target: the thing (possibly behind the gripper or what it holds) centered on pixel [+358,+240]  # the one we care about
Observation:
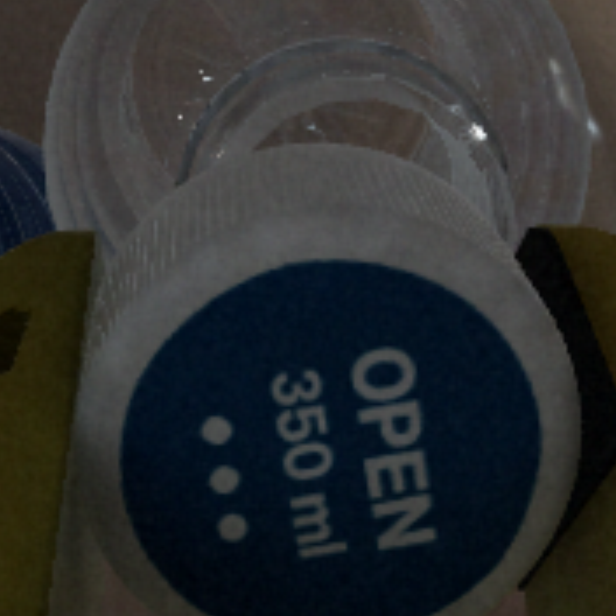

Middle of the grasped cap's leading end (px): (312, 358)
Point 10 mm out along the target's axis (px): (371, 268)
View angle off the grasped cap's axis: 24 degrees
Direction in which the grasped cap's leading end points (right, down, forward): [-0.09, -0.29, 0.95]
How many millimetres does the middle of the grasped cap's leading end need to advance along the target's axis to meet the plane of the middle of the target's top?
Hard to tell when looking along the axis: probably 8 to 19 mm. A look from the side would settle it.
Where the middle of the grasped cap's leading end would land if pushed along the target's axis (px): (301, 302)
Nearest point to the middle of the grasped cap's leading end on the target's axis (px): (378, 285)
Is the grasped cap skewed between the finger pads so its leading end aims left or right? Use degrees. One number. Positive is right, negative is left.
0
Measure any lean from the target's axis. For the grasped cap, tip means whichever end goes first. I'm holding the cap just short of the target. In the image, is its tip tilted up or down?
Up
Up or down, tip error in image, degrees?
Up 7°
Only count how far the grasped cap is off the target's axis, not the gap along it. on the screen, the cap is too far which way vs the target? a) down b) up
a
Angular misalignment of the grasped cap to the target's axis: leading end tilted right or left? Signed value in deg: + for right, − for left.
-2
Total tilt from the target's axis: 7 degrees
